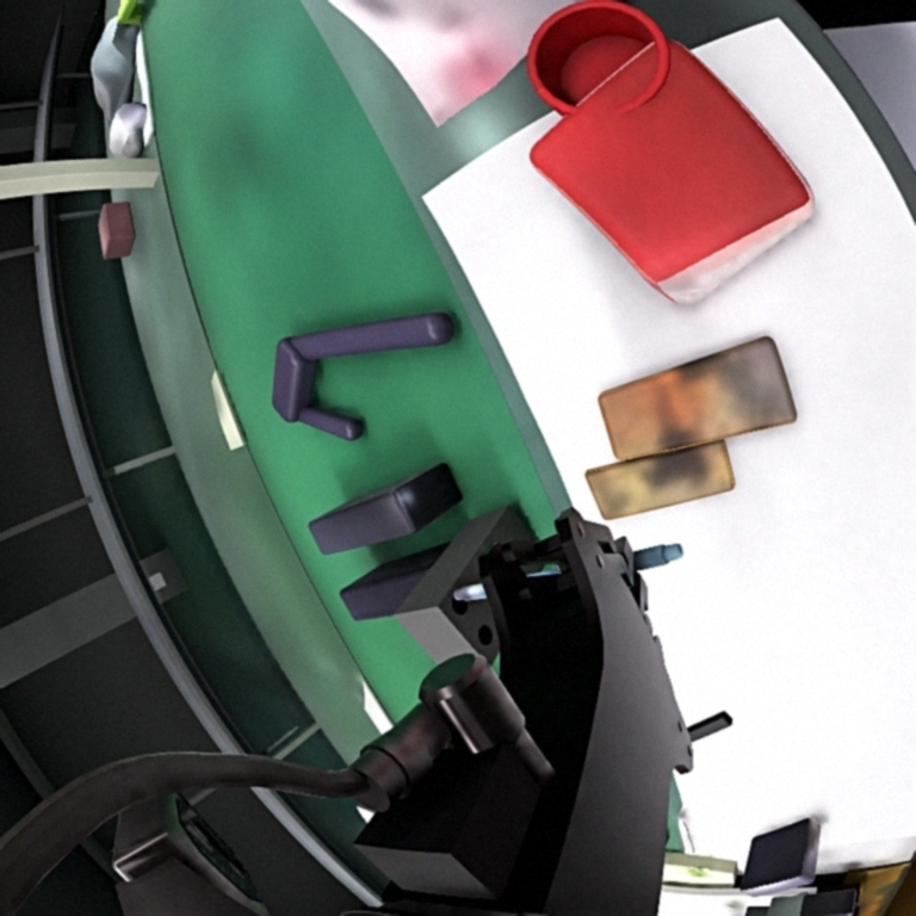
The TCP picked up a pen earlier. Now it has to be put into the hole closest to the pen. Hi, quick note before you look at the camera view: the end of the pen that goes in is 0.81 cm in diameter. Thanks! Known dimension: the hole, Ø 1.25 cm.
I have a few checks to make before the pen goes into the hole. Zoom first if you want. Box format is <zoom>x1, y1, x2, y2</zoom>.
<zoom>400, 530, 520, 650</zoom>
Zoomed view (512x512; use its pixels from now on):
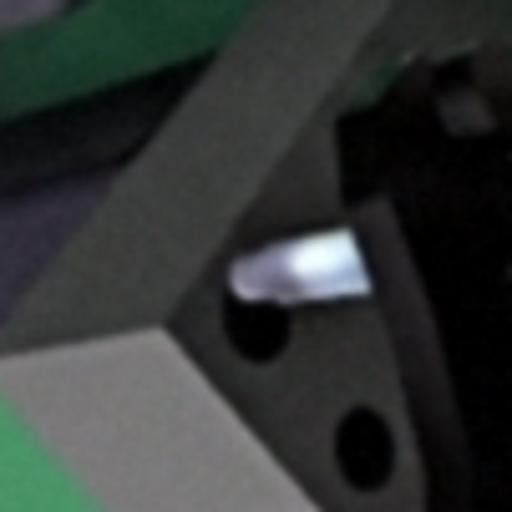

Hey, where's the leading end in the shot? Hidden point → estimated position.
(247, 276)

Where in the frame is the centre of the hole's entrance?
(256, 318)

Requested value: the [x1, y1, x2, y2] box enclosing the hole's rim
[222, 274, 290, 363]

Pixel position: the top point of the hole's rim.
(246, 274)

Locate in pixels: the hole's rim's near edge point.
(223, 326)

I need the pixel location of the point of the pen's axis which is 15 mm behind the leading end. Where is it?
(321, 265)

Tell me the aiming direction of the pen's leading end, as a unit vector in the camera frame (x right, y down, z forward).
[-0.62, 0.32, 0.71]

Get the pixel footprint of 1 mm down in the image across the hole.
7.3

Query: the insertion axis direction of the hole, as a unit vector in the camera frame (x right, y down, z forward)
[-0.67, 0.37, 0.64]

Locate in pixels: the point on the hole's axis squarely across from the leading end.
(279, 314)

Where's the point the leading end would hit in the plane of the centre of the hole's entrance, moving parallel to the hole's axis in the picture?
(225, 281)

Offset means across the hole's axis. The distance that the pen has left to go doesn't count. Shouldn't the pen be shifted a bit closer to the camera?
No

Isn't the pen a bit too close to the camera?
Yes

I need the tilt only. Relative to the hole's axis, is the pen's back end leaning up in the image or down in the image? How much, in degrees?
3° down

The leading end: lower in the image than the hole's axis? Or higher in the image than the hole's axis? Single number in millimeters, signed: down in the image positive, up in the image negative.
-6

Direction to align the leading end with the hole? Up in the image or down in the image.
down
